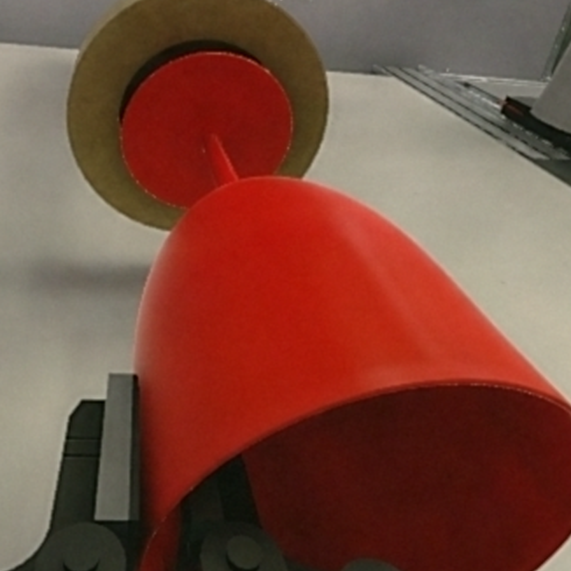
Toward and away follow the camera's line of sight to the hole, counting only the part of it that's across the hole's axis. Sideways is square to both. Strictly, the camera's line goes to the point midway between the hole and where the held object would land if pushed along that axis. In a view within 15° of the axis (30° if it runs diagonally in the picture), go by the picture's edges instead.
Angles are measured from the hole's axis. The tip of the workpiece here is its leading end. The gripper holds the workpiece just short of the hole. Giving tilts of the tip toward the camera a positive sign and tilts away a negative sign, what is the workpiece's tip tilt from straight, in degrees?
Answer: +3.4°
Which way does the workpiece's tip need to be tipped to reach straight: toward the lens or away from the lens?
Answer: Away from the lens, by 3.4°.
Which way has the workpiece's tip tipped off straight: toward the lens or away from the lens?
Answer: Toward the lens, by 3.4°.
